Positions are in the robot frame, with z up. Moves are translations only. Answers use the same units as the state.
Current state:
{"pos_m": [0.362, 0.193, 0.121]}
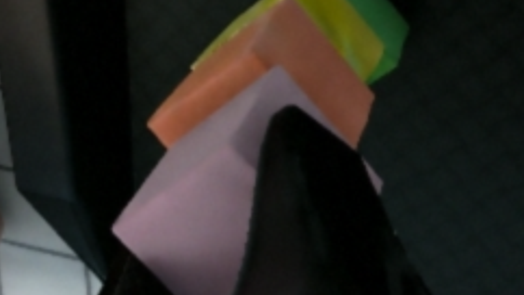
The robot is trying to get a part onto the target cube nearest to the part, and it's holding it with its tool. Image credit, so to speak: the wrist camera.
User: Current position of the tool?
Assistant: [0.362, 0.193, 0.121]
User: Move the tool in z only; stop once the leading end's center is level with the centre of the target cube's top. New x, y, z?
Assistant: [0.362, 0.193, 0.118]
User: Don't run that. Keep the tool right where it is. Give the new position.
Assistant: [0.362, 0.193, 0.121]
